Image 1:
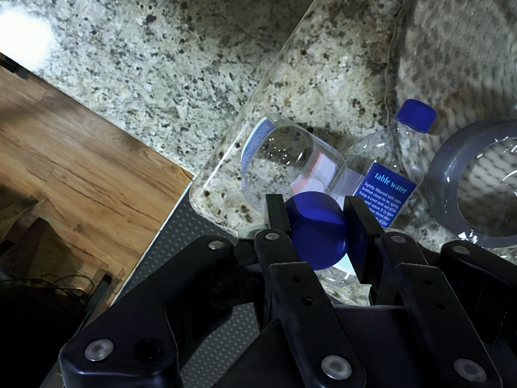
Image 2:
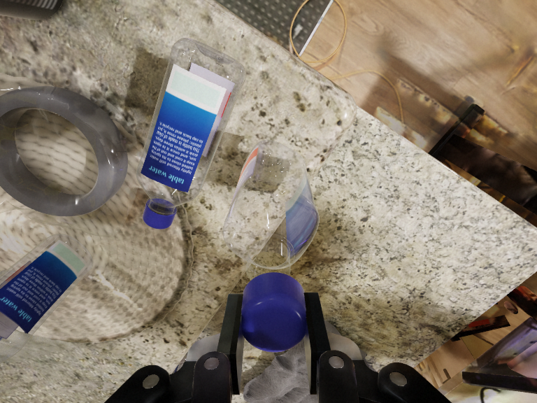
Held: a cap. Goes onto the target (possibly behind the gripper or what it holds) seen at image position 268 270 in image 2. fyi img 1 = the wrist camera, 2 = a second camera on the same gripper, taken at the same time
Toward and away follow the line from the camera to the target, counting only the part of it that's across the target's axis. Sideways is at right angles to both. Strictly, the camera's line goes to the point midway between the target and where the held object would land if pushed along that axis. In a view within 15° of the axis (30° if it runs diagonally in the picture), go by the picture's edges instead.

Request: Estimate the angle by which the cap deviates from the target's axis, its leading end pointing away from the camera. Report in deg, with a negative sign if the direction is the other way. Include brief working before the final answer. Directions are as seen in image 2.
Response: If it were straight, the cap would be seen about 44° from end-on
It's seen about 36° from end-on
Its rear end leans 44 - 36 = 8° toward the camera, so its leading end points away from the camera
Final answer: 8
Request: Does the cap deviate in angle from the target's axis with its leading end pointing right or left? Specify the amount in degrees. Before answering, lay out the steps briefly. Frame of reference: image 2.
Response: Leading end at [273, 299]
20 mm back along its center line: [273, 328]
If it were straight, that would be at [273, 333]
The difference has a component of 0.4 px right
At about 2.32 px/mm, that's 0.4 / 2.32 = 0.2 mm
Its rear end leans asin(0.2 / 20) = 1° that way, so its leading end points left
Final answer: Left, 1°
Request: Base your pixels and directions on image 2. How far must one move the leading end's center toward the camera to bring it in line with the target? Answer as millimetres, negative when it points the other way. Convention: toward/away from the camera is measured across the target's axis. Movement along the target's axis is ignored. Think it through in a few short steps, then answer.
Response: Image 2: leading end at [273, 299], target at [268, 270]
Image 1: leading end at [309, 221], target at [307, 201]
Let g be the gap along the axis, d the offset away from image 2's camera, and s the offset to the right in image 2
s ≈ 3.6 mm
In image 2 it looks 13.9 mm out along the axis: 0.62 g + 0.78 d - 0.01 s = 13.9
In image 1 it looks 8.3 mm out along the axis: 0.35 g - 0.76 d - 0.55 s = 8.3
Solving: g = 25.0 mm, d = -2.0 mm
Final answer: -2.0
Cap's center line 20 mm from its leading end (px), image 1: [317, 244]
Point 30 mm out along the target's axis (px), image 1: [319, 221]
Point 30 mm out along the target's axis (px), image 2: [266, 310]
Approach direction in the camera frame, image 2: [0.03, -0.43, 0.90]
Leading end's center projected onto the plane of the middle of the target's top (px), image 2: [274, 267]
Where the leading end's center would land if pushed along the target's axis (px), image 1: [300, 204]
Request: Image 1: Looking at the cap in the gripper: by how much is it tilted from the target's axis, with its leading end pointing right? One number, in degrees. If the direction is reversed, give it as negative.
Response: 5
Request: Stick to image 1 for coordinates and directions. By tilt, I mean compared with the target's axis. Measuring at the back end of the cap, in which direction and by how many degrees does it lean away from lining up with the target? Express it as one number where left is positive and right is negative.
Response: +5°
